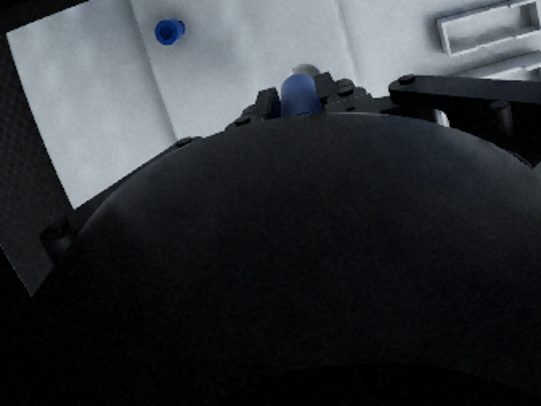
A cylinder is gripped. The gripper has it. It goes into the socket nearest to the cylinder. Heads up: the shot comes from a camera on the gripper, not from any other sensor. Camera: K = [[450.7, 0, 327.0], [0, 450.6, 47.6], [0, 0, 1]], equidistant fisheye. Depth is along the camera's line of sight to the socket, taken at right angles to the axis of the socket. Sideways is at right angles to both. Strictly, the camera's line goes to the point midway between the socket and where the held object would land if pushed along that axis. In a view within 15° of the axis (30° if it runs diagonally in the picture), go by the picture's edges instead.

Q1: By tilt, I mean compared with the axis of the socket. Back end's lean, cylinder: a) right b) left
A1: a
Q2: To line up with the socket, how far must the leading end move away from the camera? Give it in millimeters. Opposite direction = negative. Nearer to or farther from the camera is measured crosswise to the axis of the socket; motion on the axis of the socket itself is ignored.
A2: 4
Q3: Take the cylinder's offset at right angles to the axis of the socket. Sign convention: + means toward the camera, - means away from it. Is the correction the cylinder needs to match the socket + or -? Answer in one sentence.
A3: The correction is -.
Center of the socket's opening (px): [305, 79]
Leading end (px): [298, 91]
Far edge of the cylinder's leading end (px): [292, 107]
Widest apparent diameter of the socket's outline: 33 px
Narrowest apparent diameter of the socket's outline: 31 px
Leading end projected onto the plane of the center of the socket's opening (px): [306, 72]
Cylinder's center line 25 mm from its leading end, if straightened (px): [291, 110]
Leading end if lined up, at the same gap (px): [297, 99]
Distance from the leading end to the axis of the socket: 4 mm
